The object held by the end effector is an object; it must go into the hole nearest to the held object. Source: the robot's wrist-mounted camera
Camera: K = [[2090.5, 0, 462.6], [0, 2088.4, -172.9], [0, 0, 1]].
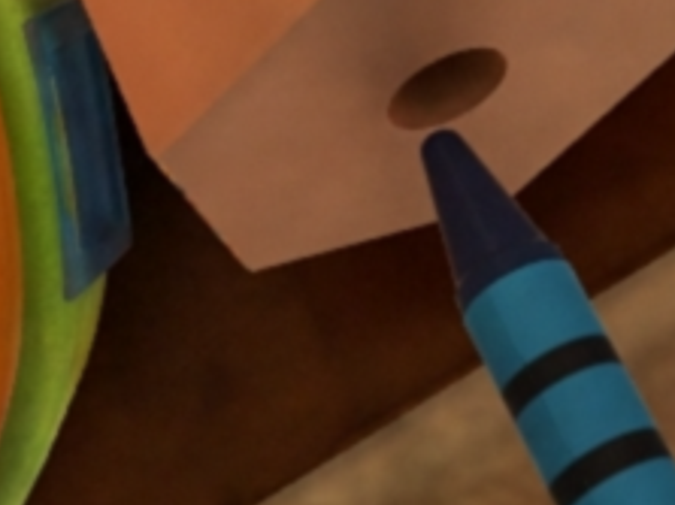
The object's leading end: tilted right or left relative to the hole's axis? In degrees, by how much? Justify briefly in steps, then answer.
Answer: Leading end at [435, 135]
20 mm back along its center line: [571, 397]
If it were straight, that would be at [571, 395]
The difference has a component of 1.5 px left
At about 16.28 px/mm, that's 1.5 / 16.28 = 0.1 mm
Its rear end leans asin(0.1 / 20) = 0° that way
=> 0 degrees
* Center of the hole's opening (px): [447, 89]
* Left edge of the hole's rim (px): [388, 121]
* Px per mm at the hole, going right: 14.9
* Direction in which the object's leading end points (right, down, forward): [-0.43, -0.73, 0.53]
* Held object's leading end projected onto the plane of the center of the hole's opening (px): [419, 106]
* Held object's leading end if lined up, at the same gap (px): [463, 118]
